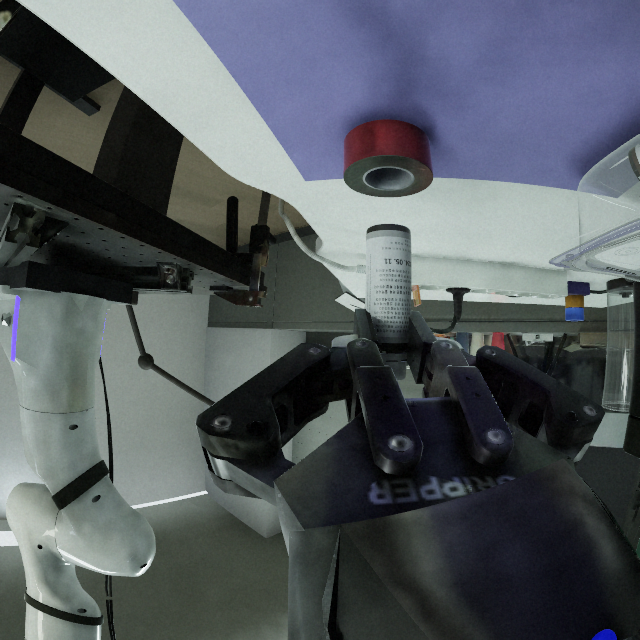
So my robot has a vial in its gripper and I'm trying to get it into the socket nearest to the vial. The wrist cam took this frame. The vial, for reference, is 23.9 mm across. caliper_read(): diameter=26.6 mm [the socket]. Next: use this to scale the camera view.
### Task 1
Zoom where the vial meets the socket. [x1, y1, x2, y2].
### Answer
[200, 90, 540, 430]
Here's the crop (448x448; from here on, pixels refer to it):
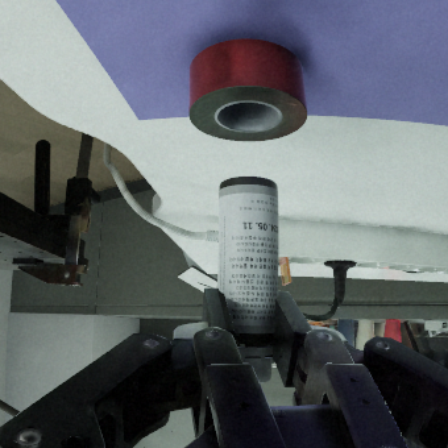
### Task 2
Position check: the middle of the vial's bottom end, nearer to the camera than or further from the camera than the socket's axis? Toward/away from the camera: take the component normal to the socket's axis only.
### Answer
Nearer
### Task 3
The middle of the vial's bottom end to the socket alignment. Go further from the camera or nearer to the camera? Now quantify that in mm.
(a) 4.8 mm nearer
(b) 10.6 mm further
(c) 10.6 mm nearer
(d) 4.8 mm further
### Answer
d
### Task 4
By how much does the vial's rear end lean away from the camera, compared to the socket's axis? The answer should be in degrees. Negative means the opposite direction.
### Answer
4
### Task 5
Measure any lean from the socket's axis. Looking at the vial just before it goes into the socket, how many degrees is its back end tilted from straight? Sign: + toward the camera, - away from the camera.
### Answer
-4°
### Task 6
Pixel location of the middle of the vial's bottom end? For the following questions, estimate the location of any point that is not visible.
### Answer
(248, 183)
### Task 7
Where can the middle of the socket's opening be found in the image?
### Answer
(248, 117)
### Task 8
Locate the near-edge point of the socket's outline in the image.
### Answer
(248, 102)
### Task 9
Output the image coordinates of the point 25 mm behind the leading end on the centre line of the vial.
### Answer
(248, 244)
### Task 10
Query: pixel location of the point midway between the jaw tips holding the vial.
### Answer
(244, 313)
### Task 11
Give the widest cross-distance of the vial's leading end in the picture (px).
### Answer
58
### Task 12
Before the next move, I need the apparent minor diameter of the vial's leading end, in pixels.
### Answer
16
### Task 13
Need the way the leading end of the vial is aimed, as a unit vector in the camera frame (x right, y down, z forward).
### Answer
[0.03, -1.00, -0.01]
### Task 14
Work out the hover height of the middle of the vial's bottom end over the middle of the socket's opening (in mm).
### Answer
32.7
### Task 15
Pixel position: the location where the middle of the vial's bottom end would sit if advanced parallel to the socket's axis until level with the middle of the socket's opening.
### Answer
(247, 112)
